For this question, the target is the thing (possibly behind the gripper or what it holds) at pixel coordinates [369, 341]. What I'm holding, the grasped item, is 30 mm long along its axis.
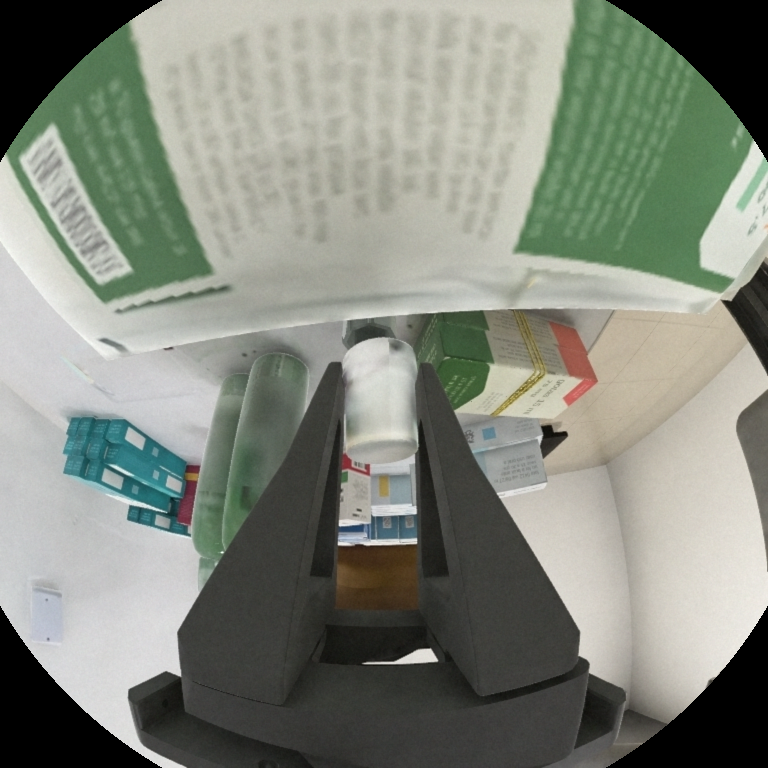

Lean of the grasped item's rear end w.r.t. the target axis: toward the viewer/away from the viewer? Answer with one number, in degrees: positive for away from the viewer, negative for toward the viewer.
0

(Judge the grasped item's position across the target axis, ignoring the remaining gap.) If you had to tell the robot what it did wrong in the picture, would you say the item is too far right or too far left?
I'd say it's too far right.

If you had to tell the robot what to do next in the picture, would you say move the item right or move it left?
I'd say move it left.

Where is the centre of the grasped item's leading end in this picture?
(378, 359)

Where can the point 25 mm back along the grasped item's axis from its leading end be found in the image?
(381, 436)

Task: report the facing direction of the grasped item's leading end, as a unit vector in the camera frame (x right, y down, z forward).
[-0.03, -0.83, 0.56]

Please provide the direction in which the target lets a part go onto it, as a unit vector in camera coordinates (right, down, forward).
[-0.03, -0.83, 0.55]

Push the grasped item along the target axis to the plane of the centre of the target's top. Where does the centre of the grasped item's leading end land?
(378, 342)

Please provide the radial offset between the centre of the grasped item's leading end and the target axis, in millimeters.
2.7 mm

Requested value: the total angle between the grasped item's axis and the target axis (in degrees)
0°
